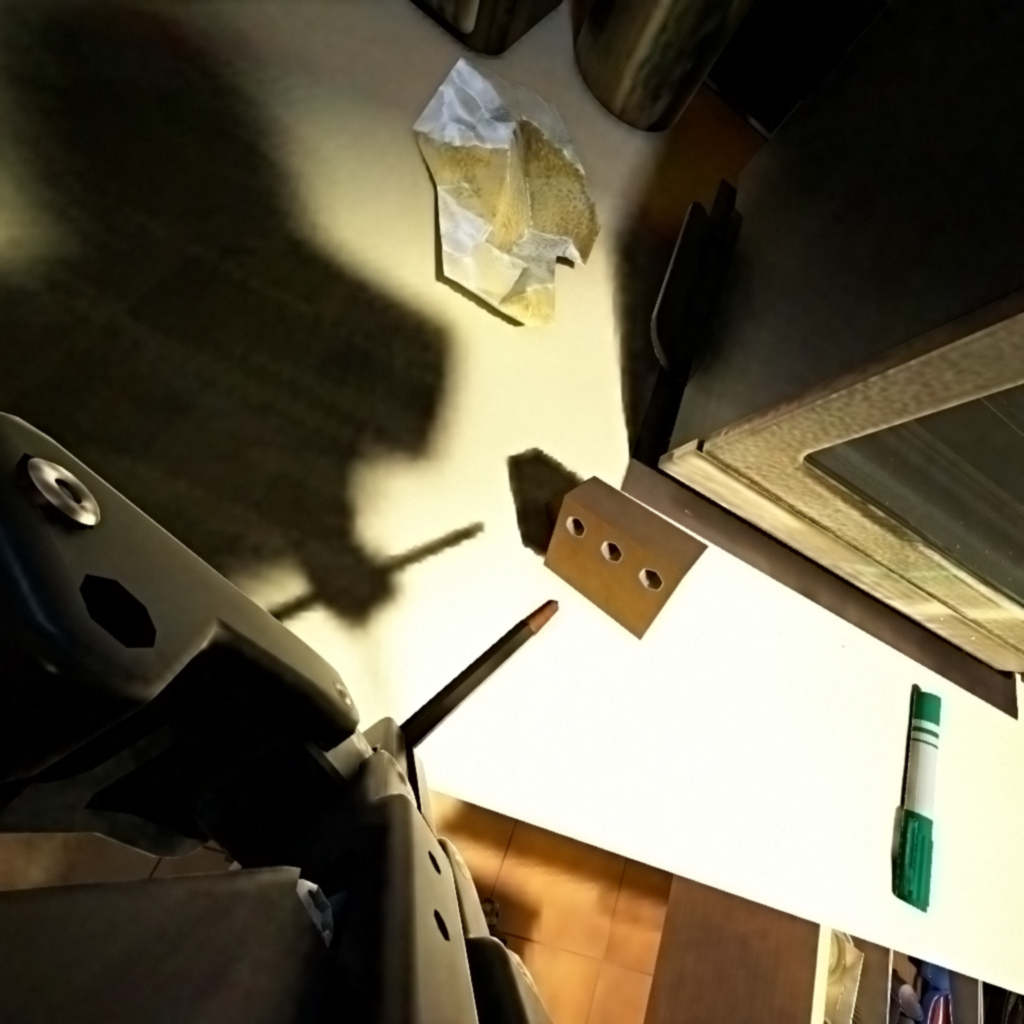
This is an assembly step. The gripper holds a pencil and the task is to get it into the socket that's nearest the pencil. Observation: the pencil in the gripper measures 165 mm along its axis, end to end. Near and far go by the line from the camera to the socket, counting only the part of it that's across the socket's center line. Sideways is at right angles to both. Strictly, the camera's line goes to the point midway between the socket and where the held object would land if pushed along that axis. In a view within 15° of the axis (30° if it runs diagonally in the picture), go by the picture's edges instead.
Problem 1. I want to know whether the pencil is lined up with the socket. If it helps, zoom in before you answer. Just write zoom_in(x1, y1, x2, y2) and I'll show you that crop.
zoom_in(510, 490, 670, 650)
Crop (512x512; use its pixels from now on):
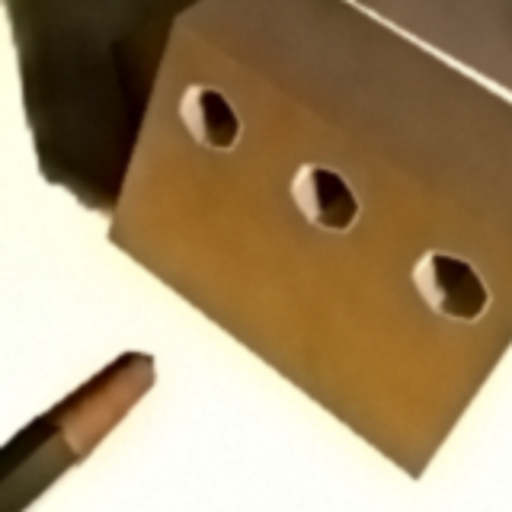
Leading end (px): (154, 355)
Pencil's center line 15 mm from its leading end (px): (72, 429)
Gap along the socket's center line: 34.6 mm
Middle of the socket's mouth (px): (324, 198)
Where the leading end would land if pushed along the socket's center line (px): (309, 213)
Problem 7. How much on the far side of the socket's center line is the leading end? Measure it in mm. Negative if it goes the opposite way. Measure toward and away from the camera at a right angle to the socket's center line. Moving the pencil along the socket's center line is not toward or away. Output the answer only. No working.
+4.1
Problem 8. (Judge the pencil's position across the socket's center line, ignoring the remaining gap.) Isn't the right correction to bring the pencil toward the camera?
Yes
